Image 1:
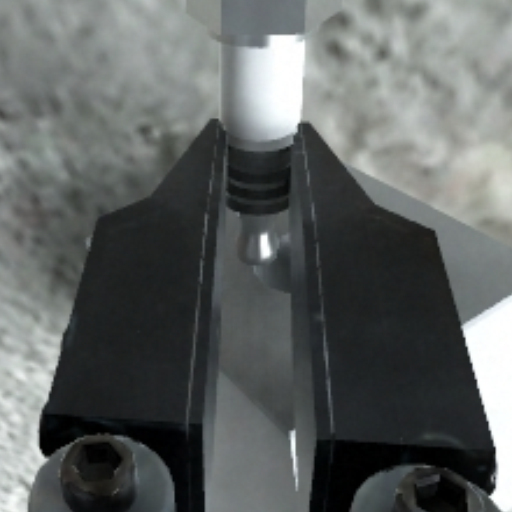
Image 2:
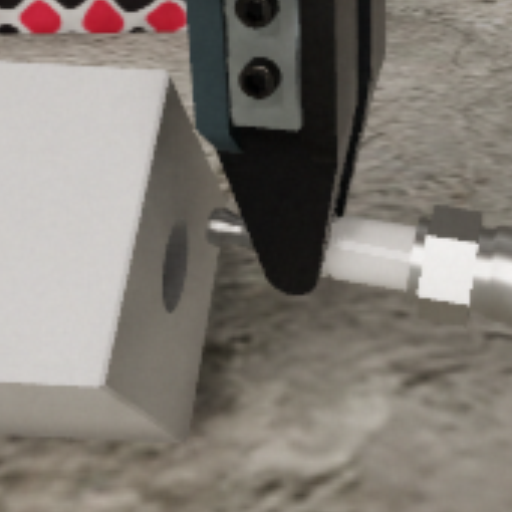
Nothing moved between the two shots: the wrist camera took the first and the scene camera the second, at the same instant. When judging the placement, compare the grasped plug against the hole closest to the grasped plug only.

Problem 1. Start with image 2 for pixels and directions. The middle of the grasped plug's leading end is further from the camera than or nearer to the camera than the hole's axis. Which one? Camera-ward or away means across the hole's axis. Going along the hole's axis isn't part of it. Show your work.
Image 2: leading end at (212, 226), hole at (176, 264)
Image 1: leading end at (256, 254), hole at (303, 261)
Let g be the gap along the axis, d the offset away from image 2's camera, and s the offset downward in image 2
s ≈ -6.4 mm
In image 2 it looks 5.1 mm out along the axis: 0.97 g + 0.24 d = 5.1
In image 1 it looks -6.6 mm across the axis (right is positive): -0.81 d + 0.59 s = -6.6
Solving: g = 4.4 mm, d = 3.5 mm
So: Further
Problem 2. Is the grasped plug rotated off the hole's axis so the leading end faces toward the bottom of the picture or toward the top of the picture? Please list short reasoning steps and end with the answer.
Leading end at (212, 226)
30 mm back along its center line: (390, 255)
If it were straight, that would be at (393, 235)
The difference has a component of 19.6 px toward the bottom of the picture
At about 6.22 px/mm, that's 19.6 / 6.22 = 3.2 mm
Its tail end leans asin(3.2 / 30) = 6° that way, so its leading end points toward the top of the picture
So: Up
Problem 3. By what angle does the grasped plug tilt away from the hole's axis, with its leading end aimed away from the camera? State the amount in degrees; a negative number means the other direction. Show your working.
If it were straight, the grasped plug would be seen about 78° from end-on
It's seen about 73° from end-on
Its tail end leans 78 - 73 = 5° nearer to the camera, so its leading end points further from the camera
So: 5
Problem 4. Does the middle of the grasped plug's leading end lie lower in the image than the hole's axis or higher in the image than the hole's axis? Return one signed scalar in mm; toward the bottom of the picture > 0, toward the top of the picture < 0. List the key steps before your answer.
Leading end at (212, 226), hole at (176, 264)
Gap along the axis ≈ 4.4 mm
Pushed straight in, it lands at (185, 224)
Its miss has a component of 40.6 px toward the top of the picture
Scale that way ≈ 6.29 px/mm
Offset = 40.6 / 6.29 = 6.5 mm
So: -6.5
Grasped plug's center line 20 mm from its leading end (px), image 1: (259, 130)
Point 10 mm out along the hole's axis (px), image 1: (298, 206)
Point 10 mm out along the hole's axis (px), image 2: (238, 268)
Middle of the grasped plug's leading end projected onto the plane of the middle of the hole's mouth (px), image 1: (259, 277)
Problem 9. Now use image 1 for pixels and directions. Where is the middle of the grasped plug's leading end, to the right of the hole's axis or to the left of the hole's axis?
Left
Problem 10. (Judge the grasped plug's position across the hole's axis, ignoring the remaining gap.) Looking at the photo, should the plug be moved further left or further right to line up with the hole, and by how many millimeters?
Further right, 6.7 mm
